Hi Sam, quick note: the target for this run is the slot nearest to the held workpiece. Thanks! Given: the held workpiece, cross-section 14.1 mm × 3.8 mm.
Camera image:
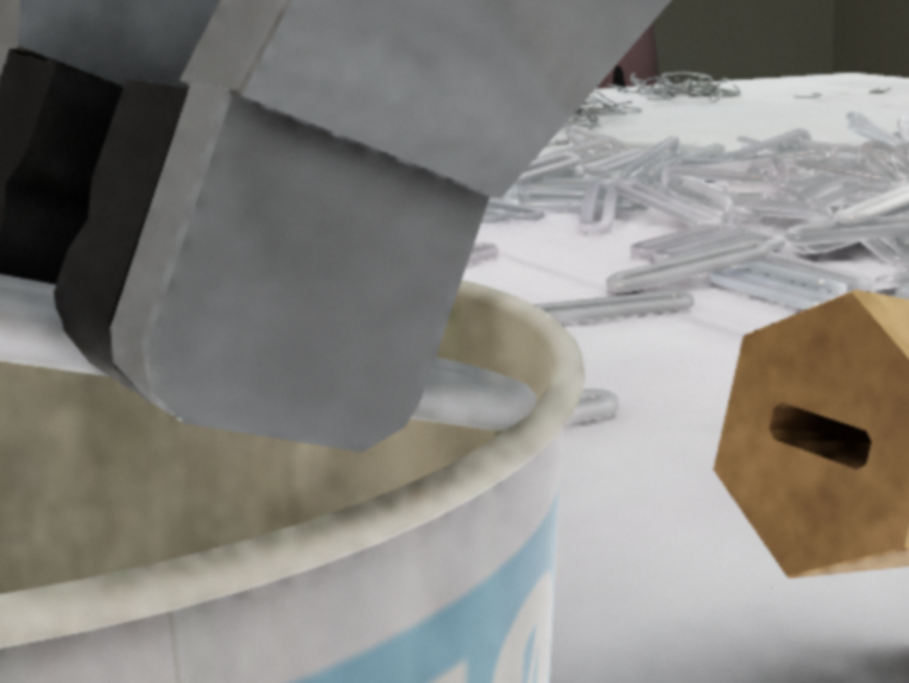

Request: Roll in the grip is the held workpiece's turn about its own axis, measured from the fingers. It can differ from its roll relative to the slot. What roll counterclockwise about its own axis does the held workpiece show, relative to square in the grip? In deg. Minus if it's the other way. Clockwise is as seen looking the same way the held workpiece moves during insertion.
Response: 0

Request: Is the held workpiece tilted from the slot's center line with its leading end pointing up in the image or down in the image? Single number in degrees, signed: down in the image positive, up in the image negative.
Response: 5

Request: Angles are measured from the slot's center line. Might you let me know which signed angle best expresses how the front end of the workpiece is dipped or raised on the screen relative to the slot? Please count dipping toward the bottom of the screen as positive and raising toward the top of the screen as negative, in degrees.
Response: +5°

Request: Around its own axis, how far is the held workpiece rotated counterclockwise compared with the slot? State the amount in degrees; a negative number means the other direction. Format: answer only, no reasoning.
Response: 1

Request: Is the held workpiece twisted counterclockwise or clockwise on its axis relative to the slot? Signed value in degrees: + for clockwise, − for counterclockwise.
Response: -1

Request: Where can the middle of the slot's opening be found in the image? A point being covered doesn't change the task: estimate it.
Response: x=818, y=435

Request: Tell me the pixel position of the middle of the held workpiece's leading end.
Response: x=518, y=400

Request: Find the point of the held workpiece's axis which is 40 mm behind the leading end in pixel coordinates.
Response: x=34, y=320

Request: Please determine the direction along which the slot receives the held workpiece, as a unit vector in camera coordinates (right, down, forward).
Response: [0.64, 0.09, 0.76]

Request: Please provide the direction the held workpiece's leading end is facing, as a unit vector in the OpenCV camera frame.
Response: [0.64, 0.17, 0.75]

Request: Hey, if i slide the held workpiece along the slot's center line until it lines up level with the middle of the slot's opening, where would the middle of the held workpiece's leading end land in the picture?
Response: x=822, y=418

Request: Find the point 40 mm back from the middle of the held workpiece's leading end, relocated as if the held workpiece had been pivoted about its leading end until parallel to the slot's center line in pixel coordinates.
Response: x=26, y=372

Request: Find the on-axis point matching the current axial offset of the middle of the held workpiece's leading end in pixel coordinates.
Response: x=513, y=422
